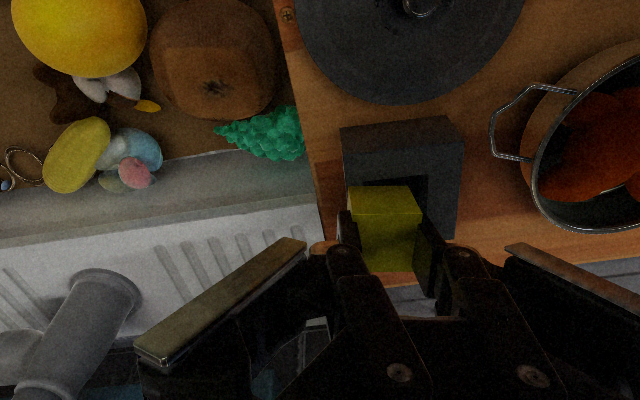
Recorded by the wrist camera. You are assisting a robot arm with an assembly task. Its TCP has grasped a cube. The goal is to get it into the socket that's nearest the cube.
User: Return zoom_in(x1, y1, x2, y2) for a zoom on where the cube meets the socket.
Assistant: zoom_in(240, 120, 460, 340)
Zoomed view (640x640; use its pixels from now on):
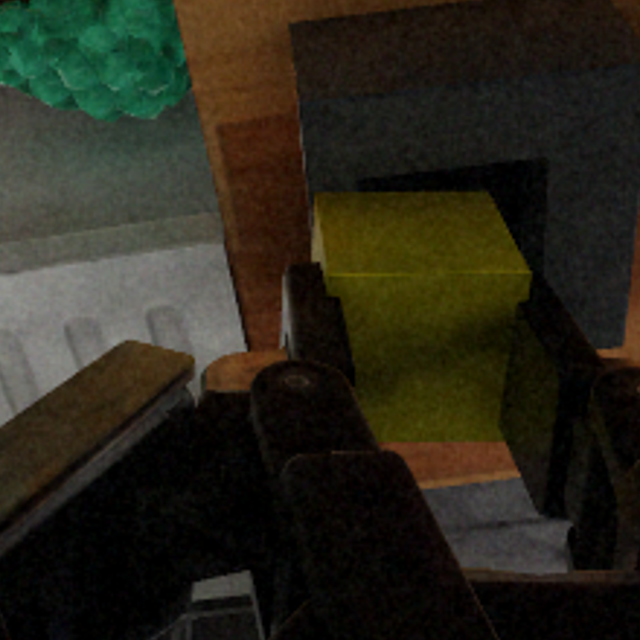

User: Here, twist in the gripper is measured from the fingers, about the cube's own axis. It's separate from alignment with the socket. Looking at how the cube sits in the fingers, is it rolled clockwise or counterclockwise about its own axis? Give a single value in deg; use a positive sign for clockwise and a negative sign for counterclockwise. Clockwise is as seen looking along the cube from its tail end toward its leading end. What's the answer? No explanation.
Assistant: -2

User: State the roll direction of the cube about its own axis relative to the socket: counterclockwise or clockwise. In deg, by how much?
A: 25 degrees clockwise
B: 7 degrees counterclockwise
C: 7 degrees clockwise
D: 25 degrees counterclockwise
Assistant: C

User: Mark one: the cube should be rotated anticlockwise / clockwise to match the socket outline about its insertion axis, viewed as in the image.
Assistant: anticlockwise

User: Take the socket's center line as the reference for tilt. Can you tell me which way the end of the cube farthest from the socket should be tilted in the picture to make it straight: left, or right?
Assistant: Left

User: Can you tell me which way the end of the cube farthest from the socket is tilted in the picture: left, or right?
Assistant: Right

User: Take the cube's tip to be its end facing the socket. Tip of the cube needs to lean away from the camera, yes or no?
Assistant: No

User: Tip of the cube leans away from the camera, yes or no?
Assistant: Yes
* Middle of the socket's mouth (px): x=452, y=246
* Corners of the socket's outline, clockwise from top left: x=355, y=179, x=548, y=157, x=541, y=308, x=366, y=326
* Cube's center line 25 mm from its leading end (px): x=419, y=349
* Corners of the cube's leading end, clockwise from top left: x=314, y=191, x=489, y=190, x=472, y=342, x=309, y=343
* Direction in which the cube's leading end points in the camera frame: [0.00, -0.45, 0.89]
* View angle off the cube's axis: 30 degrees
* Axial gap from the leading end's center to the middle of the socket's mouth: 3 mm
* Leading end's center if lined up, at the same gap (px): x=455, y=257
